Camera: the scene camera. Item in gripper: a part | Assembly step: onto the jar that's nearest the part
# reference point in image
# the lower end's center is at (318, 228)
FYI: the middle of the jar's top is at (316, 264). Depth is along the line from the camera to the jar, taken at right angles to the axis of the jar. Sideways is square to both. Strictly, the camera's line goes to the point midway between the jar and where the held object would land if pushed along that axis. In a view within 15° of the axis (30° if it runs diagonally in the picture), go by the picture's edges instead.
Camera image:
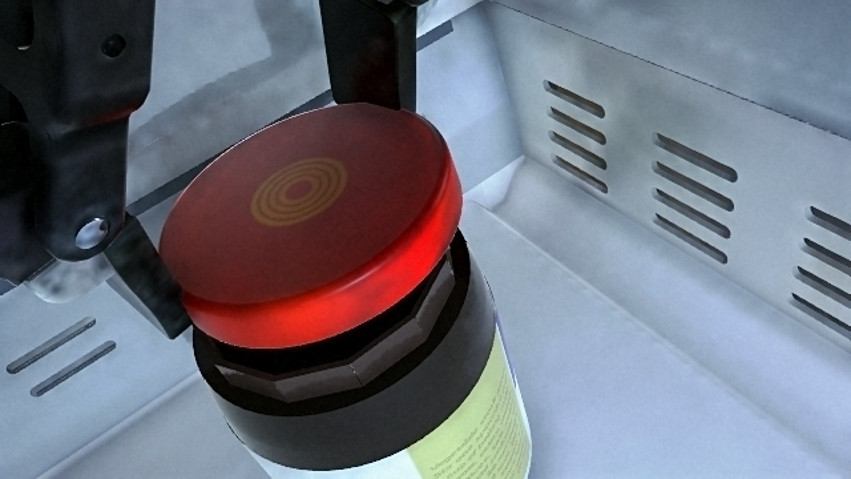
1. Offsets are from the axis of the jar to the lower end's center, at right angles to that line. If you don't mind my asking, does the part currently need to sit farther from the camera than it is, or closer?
closer
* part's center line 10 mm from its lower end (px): (300, 193)
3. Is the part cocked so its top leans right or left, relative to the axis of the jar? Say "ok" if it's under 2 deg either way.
ok
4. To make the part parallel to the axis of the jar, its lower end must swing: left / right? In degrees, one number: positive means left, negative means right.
1
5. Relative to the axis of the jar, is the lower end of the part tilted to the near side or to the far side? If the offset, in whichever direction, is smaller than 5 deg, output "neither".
neither
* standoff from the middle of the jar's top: 4.5 mm
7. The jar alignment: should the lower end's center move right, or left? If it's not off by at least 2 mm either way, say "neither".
left
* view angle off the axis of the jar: 49 deg
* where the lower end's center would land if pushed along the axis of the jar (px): (325, 242)
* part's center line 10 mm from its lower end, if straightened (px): (301, 193)
